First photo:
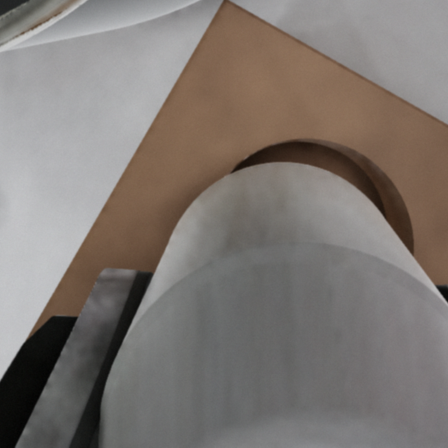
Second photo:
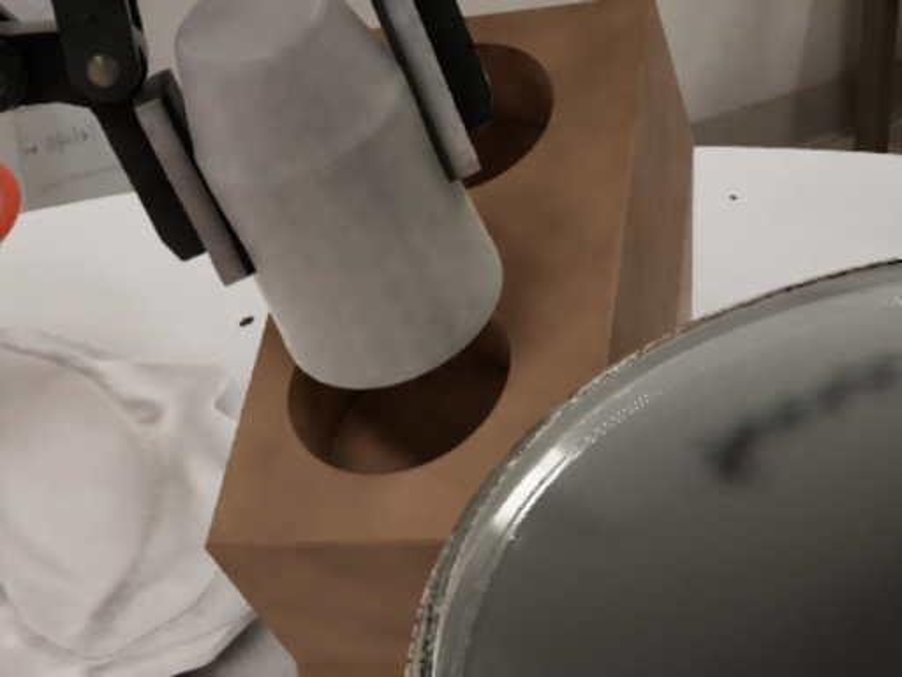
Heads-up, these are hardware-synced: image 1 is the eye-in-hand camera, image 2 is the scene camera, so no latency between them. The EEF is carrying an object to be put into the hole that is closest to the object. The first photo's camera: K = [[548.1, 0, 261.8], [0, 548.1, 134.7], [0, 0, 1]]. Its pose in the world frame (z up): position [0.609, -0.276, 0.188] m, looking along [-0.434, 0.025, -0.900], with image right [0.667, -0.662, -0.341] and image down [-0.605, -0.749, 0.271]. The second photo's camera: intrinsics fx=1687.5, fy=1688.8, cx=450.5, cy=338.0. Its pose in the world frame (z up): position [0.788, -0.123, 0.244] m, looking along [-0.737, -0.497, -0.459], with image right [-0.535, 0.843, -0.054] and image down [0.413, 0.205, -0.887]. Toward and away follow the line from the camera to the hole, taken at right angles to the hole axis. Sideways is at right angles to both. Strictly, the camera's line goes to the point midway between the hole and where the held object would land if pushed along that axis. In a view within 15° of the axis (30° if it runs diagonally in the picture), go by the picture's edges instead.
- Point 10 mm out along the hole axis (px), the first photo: (310, 254)
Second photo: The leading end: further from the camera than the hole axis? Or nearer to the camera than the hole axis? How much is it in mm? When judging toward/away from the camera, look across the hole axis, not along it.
3.4 mm further
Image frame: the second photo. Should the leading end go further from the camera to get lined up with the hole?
No
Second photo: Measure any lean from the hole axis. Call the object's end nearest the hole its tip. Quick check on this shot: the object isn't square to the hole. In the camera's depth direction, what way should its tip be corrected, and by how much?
Away from the camera, 5°
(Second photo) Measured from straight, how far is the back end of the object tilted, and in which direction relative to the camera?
5°, away from the camera
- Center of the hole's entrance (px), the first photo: (306, 246)
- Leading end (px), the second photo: (393, 301)
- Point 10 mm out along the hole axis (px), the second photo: (381, 345)
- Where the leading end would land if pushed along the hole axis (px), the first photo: (279, 263)
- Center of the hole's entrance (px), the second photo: (397, 375)
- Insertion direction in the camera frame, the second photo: [0.29, 0.60, 0.75]
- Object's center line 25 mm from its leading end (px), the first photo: (287, 334)
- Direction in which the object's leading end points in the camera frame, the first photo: [0.00, -0.05, 1.00]
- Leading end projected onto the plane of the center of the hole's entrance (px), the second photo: (418, 349)
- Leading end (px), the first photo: (282, 279)
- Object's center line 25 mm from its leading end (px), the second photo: (347, 209)
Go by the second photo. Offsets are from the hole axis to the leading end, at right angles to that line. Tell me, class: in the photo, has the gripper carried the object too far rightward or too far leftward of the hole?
It has carried it too far rightward.
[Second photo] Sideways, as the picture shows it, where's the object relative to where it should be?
Too far right
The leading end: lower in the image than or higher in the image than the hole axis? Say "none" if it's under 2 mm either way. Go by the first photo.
Lower
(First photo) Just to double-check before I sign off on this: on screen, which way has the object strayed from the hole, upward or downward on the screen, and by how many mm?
Downward, 3.7 mm
